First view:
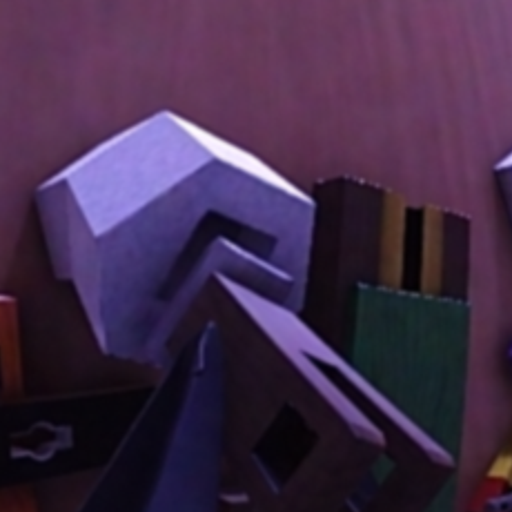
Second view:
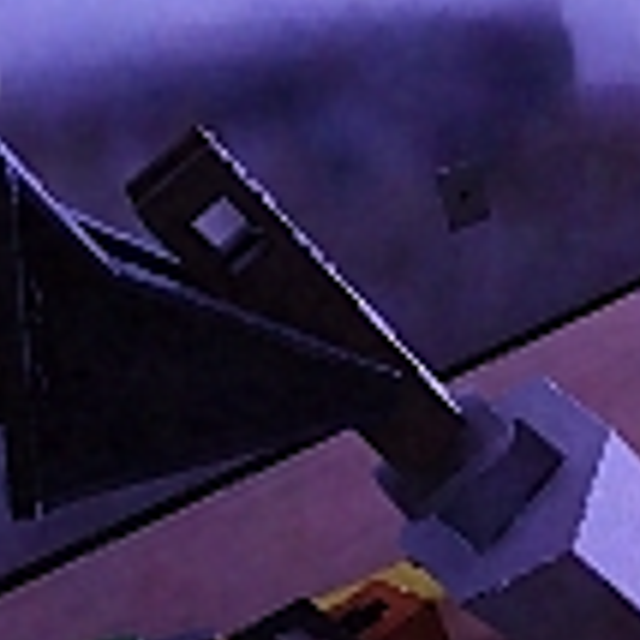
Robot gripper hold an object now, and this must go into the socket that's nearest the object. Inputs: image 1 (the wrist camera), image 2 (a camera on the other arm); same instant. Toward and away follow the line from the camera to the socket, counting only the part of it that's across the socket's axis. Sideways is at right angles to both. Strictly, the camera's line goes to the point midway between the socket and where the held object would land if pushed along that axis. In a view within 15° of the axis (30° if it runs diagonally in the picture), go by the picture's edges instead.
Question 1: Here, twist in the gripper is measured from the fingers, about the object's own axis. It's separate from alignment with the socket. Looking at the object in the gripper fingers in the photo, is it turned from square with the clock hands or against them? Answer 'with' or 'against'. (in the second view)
with
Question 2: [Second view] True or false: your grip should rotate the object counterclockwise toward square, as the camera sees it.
True
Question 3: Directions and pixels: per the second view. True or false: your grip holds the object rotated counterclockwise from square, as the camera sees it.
False
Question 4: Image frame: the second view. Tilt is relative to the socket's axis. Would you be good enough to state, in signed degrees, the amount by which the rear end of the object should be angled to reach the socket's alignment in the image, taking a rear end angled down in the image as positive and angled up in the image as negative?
+6°
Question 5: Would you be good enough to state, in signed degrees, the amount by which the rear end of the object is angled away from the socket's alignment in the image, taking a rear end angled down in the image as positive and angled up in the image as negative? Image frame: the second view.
-6°
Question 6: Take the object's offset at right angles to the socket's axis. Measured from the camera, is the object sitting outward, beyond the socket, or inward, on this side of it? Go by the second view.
Outward
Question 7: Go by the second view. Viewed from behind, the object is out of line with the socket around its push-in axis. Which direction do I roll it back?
Counterclockwise
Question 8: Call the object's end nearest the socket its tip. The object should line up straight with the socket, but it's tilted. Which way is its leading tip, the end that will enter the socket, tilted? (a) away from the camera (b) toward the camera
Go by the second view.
b
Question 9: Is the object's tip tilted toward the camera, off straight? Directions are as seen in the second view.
Yes.
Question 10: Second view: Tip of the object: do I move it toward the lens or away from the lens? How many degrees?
Away from the lens, 11°
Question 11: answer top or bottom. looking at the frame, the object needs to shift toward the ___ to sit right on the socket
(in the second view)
top
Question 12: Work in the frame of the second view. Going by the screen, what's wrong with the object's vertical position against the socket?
It's low
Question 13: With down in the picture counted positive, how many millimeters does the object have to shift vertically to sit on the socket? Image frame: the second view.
-3.7 mm
